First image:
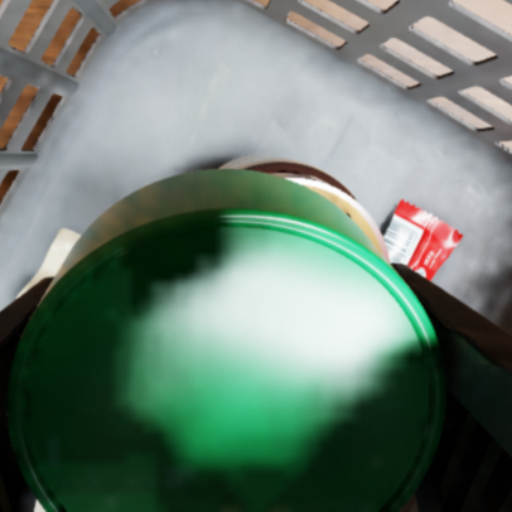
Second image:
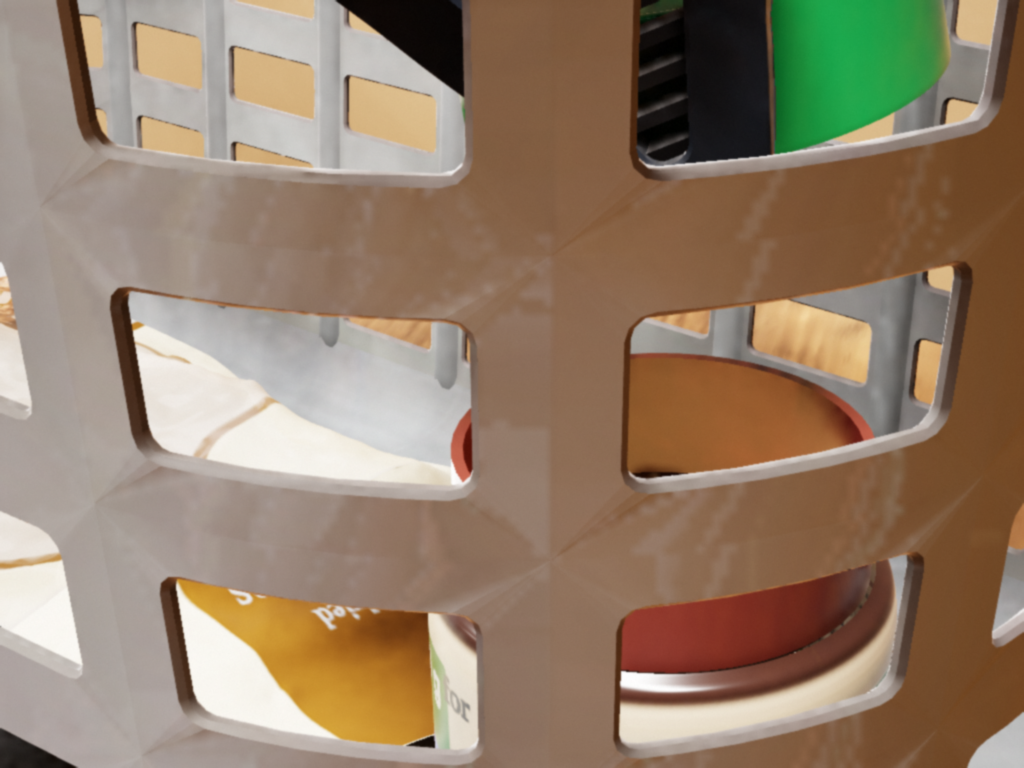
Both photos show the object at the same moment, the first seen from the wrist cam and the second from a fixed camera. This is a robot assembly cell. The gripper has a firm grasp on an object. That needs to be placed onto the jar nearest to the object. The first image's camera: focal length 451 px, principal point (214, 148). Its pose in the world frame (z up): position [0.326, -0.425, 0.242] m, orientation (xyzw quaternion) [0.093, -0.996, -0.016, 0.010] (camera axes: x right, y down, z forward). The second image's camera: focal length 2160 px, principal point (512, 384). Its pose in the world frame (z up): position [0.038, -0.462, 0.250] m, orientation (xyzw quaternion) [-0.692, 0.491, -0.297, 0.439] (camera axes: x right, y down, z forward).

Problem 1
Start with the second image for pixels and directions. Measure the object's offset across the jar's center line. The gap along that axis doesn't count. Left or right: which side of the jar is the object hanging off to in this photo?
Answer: right
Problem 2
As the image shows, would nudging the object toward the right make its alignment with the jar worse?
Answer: Yes
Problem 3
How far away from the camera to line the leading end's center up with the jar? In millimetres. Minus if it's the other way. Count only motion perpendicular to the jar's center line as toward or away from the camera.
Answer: -21
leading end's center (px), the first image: (223, 335)
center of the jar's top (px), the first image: (291, 278)
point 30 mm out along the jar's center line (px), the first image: (316, 320)
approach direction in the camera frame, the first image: [-0.02, -0.03, 1.00]
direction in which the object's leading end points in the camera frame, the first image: [-0.03, -0.21, 0.98]
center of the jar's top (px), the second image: (663, 443)
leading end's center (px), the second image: (704, 87)
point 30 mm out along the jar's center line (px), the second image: (665, 242)
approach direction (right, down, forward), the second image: [0.02, 0.90, 0.44]
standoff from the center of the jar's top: 44 mm
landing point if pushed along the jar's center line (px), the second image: (699, 376)
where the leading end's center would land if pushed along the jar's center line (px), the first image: (217, 267)
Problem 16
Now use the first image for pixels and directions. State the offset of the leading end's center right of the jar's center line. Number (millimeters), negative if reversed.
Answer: -19
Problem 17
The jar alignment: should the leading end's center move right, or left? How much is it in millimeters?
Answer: right, 19 mm
